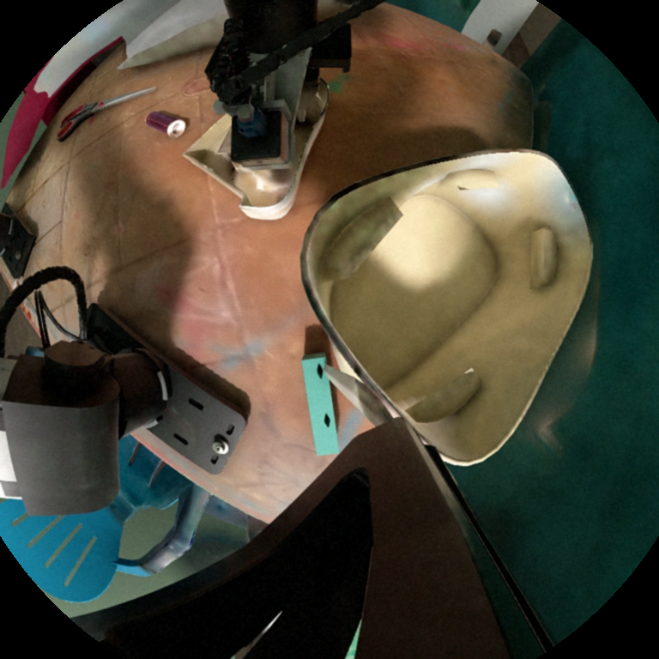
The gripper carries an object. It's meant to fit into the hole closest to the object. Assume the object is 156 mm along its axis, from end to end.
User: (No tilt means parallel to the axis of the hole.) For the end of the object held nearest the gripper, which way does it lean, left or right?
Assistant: right
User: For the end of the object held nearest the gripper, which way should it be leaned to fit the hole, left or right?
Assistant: left
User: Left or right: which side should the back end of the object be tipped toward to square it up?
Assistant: Left
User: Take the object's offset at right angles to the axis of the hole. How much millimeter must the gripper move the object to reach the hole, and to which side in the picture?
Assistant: 3.5 mm to the left
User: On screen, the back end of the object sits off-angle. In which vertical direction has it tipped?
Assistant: Up
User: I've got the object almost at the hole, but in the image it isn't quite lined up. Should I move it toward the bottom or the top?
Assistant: bottom
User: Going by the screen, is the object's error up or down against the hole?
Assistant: The error is up on the screen.
